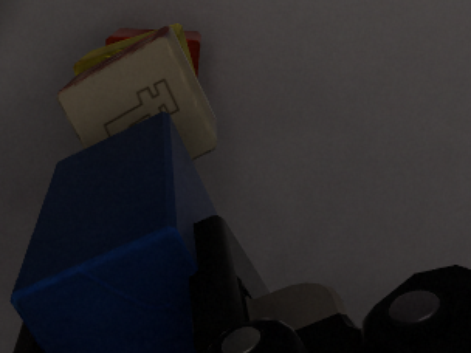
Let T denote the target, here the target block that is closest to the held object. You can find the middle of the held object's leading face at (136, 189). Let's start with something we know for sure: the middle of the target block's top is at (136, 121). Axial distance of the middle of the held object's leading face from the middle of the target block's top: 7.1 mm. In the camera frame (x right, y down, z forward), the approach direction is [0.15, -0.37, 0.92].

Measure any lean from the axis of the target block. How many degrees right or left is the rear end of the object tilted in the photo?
6° right.
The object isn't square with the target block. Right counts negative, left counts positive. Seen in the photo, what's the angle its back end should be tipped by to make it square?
6°
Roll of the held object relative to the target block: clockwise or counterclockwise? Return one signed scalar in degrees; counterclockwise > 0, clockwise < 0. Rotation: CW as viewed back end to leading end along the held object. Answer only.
-1
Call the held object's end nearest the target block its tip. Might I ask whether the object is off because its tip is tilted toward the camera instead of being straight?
Yes
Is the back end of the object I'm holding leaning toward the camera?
No.
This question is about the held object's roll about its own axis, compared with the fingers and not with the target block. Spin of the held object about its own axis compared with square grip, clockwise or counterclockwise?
Clockwise
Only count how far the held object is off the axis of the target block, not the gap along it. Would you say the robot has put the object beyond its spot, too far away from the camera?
Yes
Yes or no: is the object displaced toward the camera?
No
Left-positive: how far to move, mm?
5 mm
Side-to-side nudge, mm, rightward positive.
-5 mm
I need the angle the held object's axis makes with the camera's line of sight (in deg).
24°
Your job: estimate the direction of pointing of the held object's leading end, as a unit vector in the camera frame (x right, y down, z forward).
[0.08, -0.46, 0.89]
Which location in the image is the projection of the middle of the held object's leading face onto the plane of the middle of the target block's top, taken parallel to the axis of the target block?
(139, 180)
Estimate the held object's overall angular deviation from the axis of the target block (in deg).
7°
